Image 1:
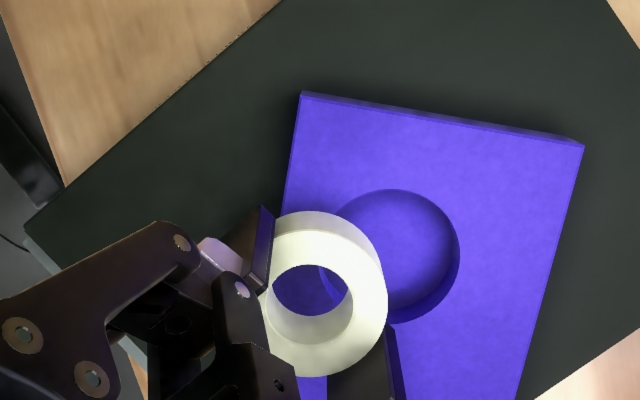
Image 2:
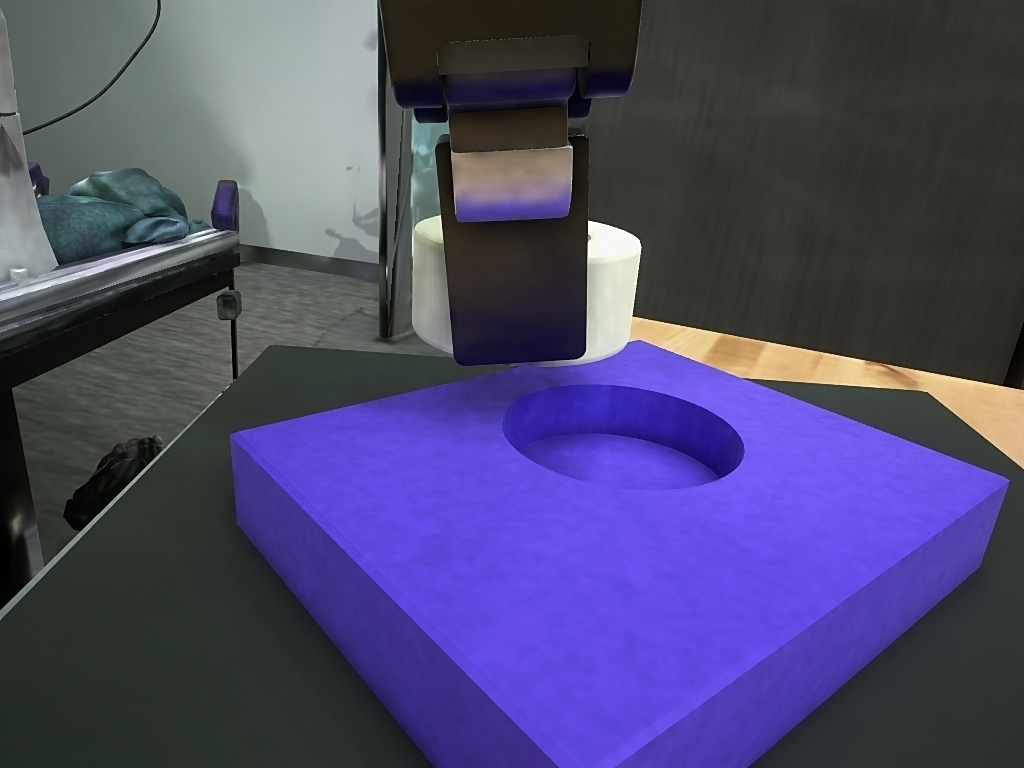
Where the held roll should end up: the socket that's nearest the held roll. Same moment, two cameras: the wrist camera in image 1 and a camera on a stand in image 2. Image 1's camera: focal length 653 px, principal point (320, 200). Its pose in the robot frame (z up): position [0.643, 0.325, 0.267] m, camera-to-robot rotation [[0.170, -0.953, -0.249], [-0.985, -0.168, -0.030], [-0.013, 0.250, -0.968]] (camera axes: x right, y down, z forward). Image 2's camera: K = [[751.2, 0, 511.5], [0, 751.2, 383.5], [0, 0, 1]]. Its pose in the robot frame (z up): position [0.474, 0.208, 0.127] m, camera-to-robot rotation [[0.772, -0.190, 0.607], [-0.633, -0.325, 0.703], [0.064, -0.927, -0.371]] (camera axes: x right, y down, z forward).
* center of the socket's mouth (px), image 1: (388, 258)
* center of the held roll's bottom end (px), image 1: (310, 279)
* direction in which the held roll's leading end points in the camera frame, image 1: [0.01, -0.25, 0.97]
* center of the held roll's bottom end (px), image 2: (520, 329)
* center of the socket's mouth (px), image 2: (621, 429)
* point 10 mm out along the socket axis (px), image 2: (627, 381)
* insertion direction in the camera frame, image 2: [-0.06, 0.93, 0.37]
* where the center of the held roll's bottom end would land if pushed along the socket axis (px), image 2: (516, 393)
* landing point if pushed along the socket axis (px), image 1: (311, 263)
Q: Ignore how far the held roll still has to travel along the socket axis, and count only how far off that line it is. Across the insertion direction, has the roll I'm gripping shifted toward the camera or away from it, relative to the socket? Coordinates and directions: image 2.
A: It has shifted away from the camera.
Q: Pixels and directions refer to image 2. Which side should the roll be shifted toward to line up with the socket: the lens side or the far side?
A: the lens side
